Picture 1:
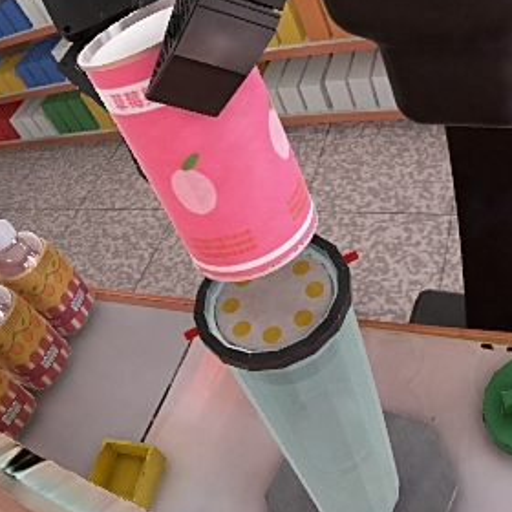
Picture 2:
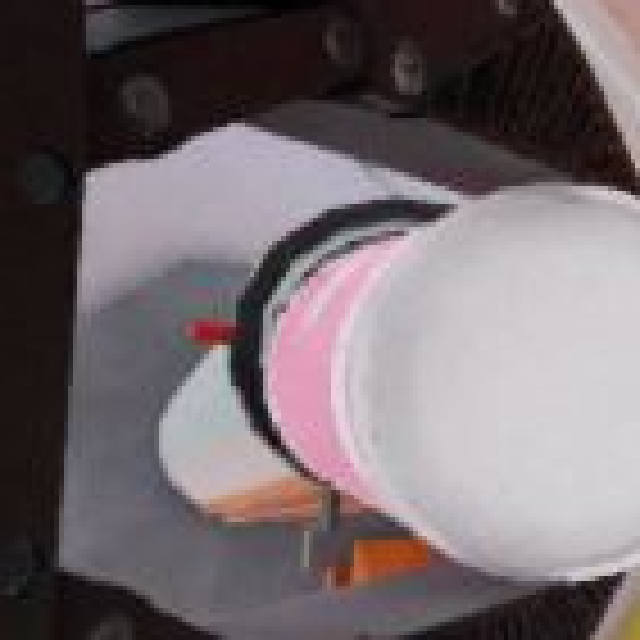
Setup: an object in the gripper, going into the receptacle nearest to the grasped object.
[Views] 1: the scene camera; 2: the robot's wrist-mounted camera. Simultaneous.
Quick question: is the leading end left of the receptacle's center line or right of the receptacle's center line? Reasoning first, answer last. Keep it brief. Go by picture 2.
Leading end at (423,372), receptacle at (418,348)
Gap along the axis ≈ 28.9 mm
Pushed straight in, it lands at (394,387)
Its miss has a component of 20.8 px left
Scale that way ≈ 4.44 px/mm
Offset = 20.8 / 4.44 = 4.7 mm
Answer: Left
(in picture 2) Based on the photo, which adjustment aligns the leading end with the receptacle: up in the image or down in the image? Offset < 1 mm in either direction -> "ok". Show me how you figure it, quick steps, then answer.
Leading end at (423,372), receptacle at (418,348)
Gap along the axis ≈ 28.9 mm
Pushed straight in, it lands at (394,387)
Its miss has a component of 41.0 px down in the image
Scale that way ≈ 3.94 px/mm
Offset = 41.0 / 3.94 = 10.4 mm
Answer: Up
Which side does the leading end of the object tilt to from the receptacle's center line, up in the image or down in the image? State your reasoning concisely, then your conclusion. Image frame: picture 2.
Leading end at (423,372)
50 mm back along its center line: (482,376)
If it were straight, that would be at (489,341)
The difference has a component of 35.1 px down in the image
At about 5.07 px/mm, that's 35.1 / 5.07 = 6.9 mm
Its back end leans asin(6.9 / 50) = 8° that way, so its leading end points up in the image
Answer: Up
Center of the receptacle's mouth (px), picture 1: (269,291)
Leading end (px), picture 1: (253,233)
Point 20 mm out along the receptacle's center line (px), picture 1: (256,265)
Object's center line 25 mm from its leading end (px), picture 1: (233,189)
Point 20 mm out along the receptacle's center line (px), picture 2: (440,336)
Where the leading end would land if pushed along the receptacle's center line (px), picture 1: (272,272)
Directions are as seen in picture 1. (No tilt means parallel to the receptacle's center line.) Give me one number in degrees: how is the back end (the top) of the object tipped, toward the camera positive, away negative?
-8°
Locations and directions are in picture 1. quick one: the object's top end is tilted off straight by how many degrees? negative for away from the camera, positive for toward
-8°
